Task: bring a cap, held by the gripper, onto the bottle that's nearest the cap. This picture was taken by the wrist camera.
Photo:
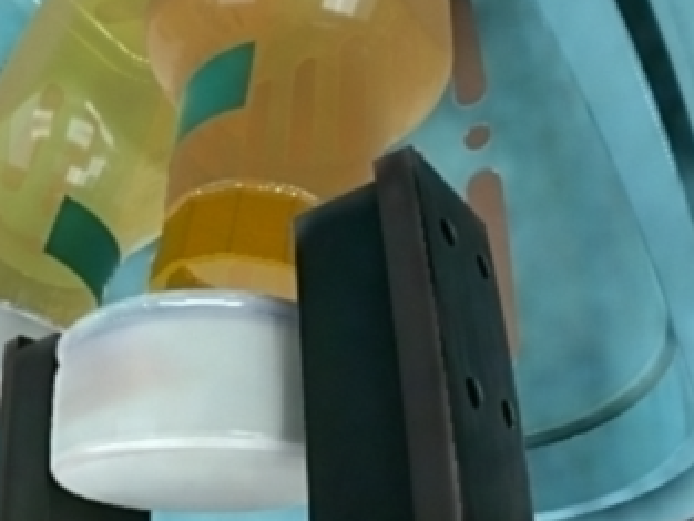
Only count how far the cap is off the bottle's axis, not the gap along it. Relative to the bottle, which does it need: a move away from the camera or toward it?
away
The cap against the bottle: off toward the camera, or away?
toward the camera
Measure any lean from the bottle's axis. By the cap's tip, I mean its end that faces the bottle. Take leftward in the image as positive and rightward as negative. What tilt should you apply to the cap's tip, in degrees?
-10°
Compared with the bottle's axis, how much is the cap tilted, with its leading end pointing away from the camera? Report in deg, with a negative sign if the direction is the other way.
-4
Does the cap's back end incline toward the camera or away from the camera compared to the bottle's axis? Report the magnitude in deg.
Away, 4°
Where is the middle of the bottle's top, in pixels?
(247, 315)
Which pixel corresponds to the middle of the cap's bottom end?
(208, 358)
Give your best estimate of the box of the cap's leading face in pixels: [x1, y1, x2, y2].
[58, 287, 358, 407]
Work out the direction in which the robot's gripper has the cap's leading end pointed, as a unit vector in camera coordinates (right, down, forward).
[-0.01, -0.92, 0.40]
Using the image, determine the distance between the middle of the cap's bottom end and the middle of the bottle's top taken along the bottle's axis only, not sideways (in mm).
16.3 mm
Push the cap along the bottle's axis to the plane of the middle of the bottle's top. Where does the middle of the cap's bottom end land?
(229, 258)
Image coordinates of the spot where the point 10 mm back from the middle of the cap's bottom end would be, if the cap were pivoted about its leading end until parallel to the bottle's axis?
(193, 429)
